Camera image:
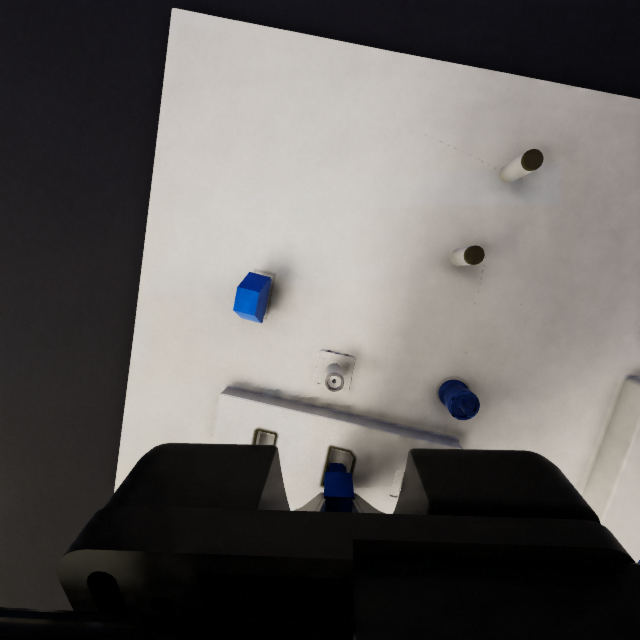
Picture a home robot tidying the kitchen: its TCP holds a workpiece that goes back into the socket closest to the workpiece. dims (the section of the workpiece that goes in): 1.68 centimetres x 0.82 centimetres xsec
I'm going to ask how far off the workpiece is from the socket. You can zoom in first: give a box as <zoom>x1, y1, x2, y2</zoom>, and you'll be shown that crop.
<zoom>280, 410, 390, 520</zoom>
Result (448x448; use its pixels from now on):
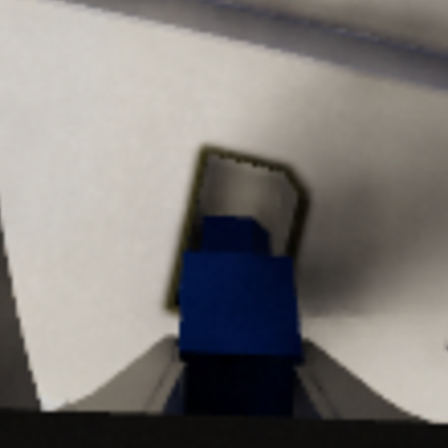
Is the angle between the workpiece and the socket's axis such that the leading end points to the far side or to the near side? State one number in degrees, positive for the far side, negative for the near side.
0
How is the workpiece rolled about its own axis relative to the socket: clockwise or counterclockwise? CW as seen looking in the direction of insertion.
Counterclockwise
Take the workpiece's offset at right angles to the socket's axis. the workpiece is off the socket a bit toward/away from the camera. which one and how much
away, 4.7 mm
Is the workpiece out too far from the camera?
Yes
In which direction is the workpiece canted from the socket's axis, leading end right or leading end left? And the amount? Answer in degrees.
1° left
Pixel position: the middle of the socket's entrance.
(238, 242)
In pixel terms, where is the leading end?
(235, 280)
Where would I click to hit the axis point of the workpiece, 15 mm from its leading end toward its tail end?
(237, 371)
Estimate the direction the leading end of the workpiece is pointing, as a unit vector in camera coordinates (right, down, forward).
[0.04, -0.16, 0.99]
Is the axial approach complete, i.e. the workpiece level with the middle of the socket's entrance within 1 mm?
Yes
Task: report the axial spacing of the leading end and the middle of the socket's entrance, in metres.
0.0003
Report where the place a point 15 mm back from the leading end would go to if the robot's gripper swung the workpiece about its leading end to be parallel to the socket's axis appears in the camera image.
(234, 370)
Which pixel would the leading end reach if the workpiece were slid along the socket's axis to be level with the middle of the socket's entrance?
(235, 279)
